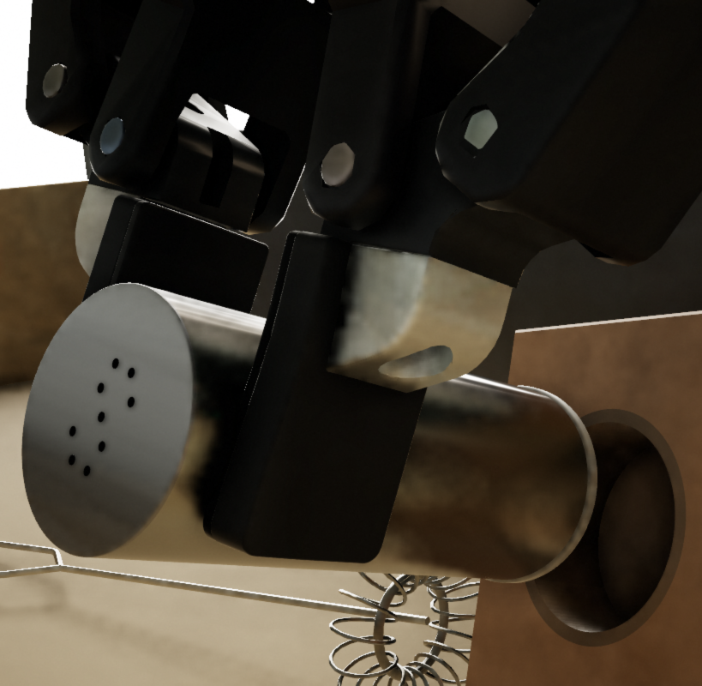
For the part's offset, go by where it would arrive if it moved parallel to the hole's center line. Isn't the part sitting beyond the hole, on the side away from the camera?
Yes
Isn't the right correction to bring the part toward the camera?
Yes
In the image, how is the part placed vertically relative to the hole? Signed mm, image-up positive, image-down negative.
+4.2 mm
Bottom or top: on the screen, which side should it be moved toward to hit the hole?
bottom
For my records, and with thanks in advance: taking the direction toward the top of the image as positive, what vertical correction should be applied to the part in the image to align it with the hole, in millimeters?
-4.2 mm
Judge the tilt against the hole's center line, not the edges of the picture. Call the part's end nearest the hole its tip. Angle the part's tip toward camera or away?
toward
